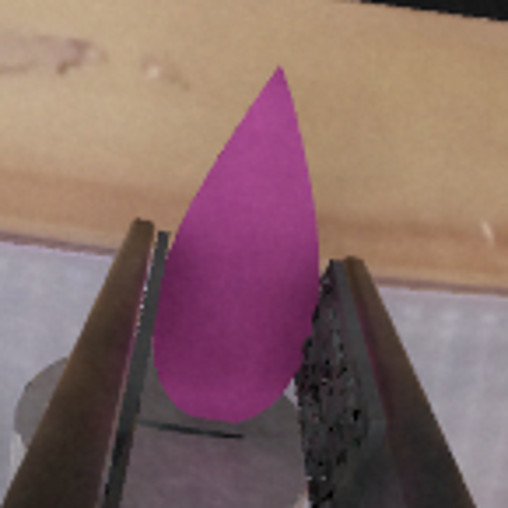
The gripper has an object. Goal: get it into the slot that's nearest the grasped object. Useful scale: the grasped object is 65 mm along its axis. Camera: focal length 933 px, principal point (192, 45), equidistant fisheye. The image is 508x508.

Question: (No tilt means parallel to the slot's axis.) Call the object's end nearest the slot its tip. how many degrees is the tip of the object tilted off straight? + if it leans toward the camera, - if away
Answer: +2°
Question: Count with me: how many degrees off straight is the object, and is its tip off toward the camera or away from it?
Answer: 2 degrees, toward the camera.
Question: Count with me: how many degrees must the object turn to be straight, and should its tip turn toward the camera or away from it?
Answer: 2 degrees, away from the camera.
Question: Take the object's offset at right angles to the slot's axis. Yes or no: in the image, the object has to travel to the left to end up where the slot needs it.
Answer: Yes
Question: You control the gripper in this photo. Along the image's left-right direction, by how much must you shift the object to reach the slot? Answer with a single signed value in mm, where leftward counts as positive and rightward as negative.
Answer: +7.4 mm
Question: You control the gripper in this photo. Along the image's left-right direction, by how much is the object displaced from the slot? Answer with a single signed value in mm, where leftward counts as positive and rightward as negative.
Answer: -7.4 mm
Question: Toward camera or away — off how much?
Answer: 1.8 mm away from the camera.
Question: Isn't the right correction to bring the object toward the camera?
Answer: Yes
